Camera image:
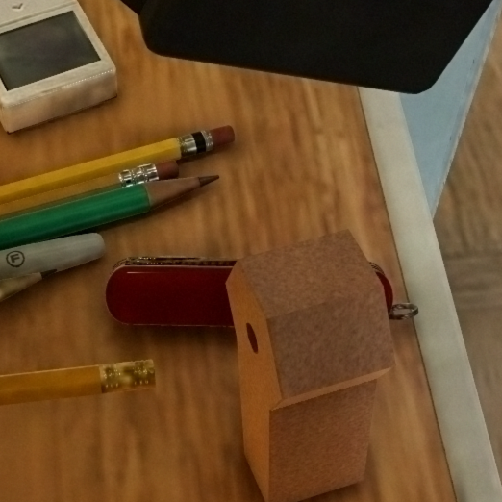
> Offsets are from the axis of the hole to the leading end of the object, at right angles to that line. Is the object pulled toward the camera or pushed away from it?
pushed
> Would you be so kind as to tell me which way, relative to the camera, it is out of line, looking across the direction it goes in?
Away from the camera
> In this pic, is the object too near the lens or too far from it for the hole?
Too far
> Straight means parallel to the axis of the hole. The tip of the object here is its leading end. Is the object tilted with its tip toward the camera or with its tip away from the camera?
It's tilted 3° with its tip toward the camera.
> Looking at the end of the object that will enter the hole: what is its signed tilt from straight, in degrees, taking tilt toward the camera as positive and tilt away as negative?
3°
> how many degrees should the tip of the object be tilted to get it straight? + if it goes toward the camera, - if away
-3°
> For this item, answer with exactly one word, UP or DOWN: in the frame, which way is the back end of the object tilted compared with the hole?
UP
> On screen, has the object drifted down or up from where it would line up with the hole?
Down
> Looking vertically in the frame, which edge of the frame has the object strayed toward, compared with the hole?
The bottom edge
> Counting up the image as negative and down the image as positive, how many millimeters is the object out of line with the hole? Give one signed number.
+2 mm
